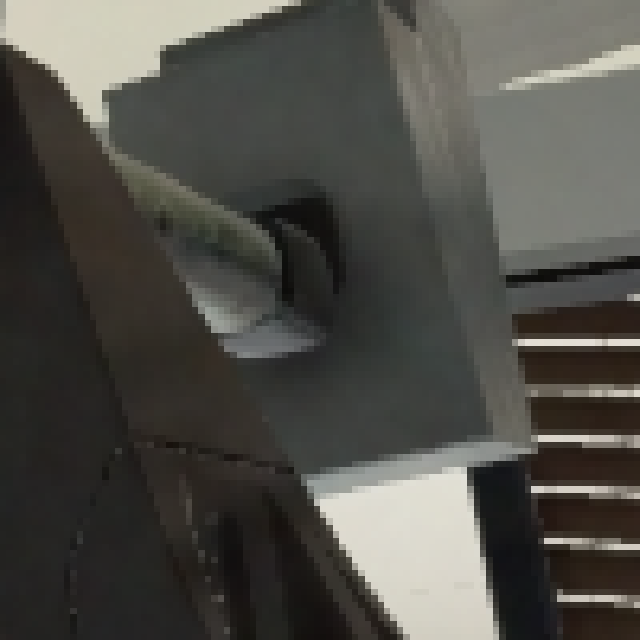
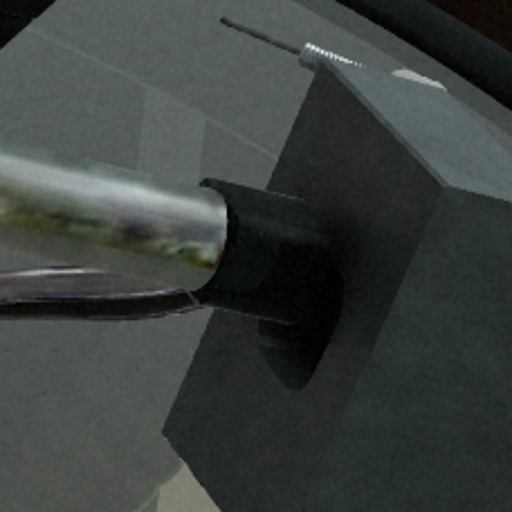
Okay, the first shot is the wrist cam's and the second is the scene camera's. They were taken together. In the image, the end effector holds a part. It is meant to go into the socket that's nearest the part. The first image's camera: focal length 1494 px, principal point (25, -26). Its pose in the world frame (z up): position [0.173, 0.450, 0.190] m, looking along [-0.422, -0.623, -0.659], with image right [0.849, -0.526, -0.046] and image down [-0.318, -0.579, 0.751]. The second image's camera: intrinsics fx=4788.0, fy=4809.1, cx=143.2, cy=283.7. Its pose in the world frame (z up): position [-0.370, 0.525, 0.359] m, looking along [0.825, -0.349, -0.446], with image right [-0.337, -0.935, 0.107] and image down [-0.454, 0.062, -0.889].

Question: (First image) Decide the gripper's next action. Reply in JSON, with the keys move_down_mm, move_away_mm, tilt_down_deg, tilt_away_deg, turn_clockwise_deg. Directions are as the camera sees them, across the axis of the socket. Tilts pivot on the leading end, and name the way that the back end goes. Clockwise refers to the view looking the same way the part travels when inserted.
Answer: {"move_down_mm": -4.8, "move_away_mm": 4.1, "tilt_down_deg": 1, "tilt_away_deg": -1, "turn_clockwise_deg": 0}
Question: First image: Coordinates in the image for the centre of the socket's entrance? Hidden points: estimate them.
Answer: (270, 250)
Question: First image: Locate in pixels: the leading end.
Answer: (277, 297)
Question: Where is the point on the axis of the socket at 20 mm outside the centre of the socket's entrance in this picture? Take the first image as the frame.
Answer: (201, 218)
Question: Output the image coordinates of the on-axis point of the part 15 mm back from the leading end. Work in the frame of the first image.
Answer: (225, 274)
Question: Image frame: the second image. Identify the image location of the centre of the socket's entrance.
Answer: (300, 313)
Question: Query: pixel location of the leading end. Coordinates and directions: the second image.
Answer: (302, 263)
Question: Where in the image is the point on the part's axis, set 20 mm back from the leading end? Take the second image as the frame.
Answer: (162, 230)
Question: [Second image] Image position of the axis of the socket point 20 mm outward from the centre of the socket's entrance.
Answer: (161, 279)
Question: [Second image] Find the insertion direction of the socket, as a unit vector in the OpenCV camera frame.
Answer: [0.86, 0.21, 0.47]
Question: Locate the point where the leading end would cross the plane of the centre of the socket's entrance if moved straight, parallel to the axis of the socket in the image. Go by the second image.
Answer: (318, 267)
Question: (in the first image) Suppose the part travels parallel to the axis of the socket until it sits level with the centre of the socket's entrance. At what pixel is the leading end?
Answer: (285, 300)
